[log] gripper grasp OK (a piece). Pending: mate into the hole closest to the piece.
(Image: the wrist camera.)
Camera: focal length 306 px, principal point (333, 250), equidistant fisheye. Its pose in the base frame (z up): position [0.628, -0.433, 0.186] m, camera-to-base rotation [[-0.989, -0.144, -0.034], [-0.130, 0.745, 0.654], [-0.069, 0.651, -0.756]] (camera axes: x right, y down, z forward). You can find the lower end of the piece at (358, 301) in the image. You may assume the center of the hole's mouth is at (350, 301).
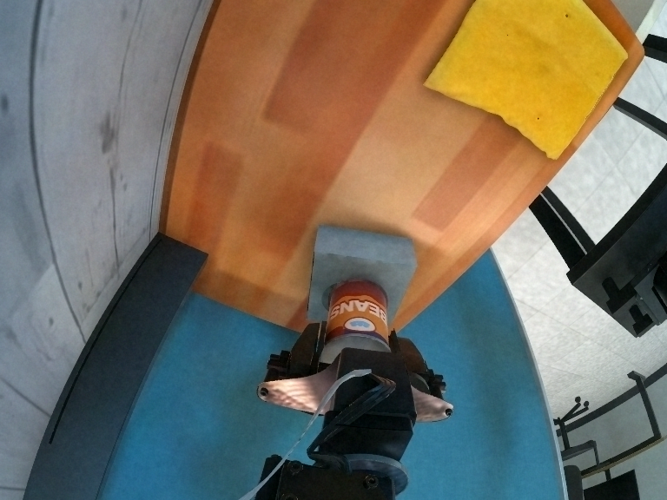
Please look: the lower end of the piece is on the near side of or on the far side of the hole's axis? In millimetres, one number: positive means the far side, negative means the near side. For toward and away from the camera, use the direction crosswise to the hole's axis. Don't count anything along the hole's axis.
-5
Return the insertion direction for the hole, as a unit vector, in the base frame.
[0.00, 0.00, -1.00]
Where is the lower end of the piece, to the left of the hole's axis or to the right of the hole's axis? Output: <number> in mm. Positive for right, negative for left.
6
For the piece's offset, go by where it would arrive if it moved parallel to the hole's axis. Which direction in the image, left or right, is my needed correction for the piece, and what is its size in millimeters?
Left, 6 mm
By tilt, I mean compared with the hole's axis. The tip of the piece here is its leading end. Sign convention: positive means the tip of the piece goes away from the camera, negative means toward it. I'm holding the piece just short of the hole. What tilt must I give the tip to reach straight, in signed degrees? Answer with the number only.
-11
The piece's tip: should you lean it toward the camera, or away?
toward
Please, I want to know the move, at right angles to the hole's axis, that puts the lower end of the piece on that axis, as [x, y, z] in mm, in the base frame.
[4.6, 6.0, 0.0]
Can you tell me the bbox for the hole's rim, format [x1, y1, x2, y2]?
[321, 280, 380, 318]
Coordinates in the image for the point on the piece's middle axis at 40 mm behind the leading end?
(356, 340)
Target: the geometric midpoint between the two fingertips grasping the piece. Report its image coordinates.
(356, 342)
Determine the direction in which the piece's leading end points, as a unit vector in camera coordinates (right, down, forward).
[0.09, -0.50, 0.86]
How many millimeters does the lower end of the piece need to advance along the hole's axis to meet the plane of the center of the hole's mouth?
5 mm
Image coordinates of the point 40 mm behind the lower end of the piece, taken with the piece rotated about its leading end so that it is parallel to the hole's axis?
(357, 347)
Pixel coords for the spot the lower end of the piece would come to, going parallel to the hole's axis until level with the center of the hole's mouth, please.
(358, 297)
